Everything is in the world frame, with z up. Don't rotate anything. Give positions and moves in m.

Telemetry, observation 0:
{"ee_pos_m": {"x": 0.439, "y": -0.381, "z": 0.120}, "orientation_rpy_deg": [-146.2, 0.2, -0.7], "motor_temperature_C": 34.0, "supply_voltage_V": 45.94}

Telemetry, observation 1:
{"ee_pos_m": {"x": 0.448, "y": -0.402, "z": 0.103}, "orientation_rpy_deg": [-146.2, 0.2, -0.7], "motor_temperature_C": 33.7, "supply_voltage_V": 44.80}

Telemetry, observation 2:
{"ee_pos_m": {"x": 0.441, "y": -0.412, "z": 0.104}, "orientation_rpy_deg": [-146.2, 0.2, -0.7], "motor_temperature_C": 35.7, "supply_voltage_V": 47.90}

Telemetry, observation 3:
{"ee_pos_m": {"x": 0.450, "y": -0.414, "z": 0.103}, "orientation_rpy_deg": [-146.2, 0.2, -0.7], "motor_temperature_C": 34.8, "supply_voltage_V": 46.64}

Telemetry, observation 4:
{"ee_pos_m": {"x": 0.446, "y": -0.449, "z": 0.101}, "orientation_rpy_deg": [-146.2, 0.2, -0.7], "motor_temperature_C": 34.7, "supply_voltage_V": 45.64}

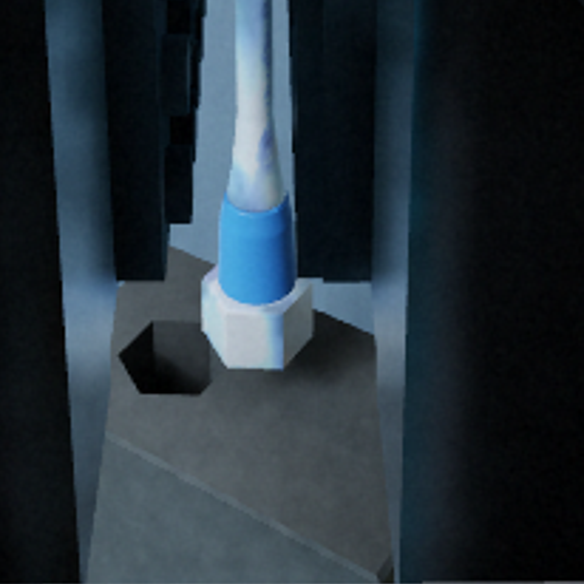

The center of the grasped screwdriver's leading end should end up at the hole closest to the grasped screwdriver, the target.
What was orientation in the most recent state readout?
[-146.2, 0.2, -0.7]

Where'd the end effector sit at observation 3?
{"x": 0.450, "y": -0.414, "z": 0.103}
